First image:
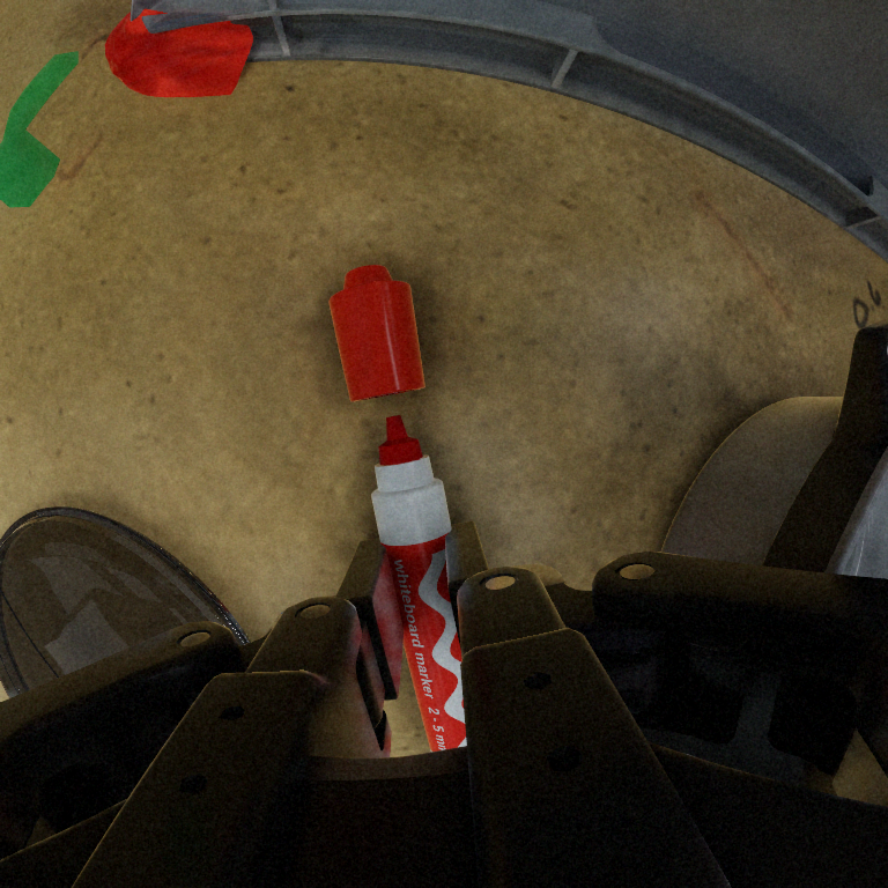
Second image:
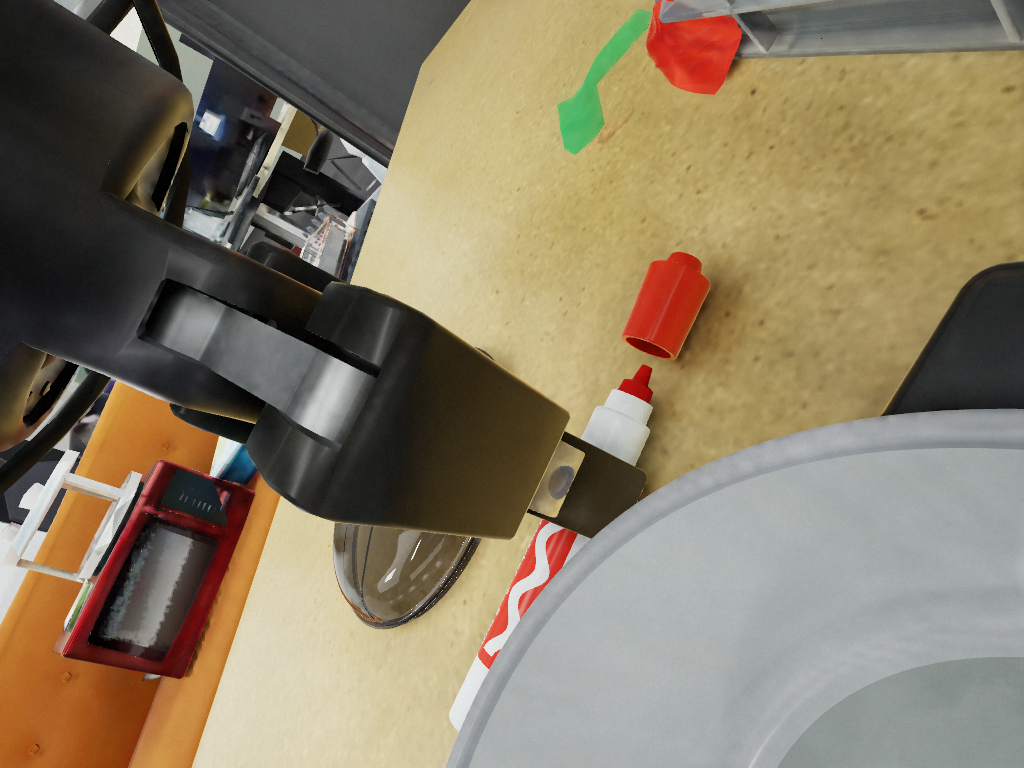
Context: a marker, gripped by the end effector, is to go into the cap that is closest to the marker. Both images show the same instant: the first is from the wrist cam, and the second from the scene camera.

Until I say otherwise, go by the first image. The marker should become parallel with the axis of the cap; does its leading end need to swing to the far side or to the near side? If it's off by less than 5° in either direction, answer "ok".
ok
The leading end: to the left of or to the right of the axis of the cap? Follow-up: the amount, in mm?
right, 0.3 mm
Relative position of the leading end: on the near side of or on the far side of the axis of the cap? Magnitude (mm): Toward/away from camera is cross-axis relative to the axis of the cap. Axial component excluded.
far side, 2.3 mm
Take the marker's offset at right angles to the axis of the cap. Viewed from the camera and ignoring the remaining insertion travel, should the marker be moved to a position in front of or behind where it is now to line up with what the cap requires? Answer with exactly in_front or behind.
in_front
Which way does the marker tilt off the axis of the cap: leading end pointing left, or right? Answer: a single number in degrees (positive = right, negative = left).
0.7
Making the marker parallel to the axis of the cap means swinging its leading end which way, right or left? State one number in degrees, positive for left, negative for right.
0.7
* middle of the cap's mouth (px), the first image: [388, 394]
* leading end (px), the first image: [393, 416]
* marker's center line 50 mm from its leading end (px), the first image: [433, 621]
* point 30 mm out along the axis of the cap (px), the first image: [414, 528]
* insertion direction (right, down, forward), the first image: [-0.18, -0.98, -0.11]
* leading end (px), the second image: [647, 366]
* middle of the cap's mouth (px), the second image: [648, 347]
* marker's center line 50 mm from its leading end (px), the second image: [571, 530]
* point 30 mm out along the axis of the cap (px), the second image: [605, 445]
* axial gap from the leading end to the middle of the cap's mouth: 4.8 mm
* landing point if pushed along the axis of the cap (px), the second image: [653, 351]
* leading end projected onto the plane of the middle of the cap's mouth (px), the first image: [389, 394]
